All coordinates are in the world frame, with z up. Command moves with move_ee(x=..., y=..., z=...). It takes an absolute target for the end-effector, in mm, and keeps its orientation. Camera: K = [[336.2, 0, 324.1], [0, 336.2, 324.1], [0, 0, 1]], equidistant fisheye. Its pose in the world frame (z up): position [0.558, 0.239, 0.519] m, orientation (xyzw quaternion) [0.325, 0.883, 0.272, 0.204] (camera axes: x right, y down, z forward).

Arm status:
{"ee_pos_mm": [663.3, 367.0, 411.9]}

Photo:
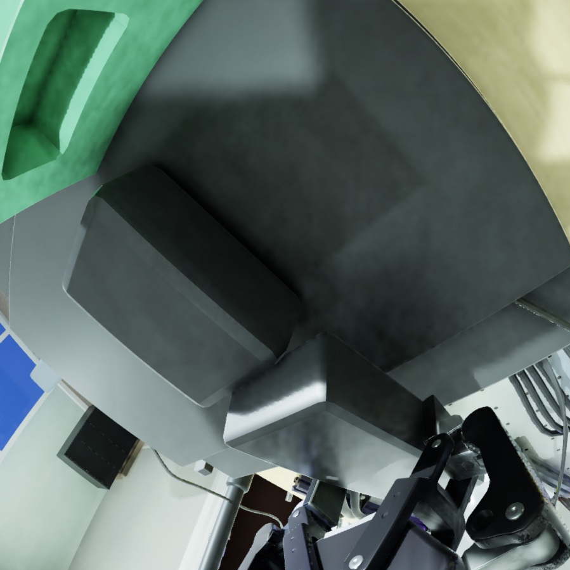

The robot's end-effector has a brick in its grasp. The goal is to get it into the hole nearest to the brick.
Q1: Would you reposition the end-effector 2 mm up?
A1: move_ee(x=663.3, y=367.0, z=413.9)

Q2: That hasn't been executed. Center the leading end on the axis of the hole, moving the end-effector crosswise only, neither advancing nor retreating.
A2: move_ee(x=628.0, y=367.0, z=411.1)
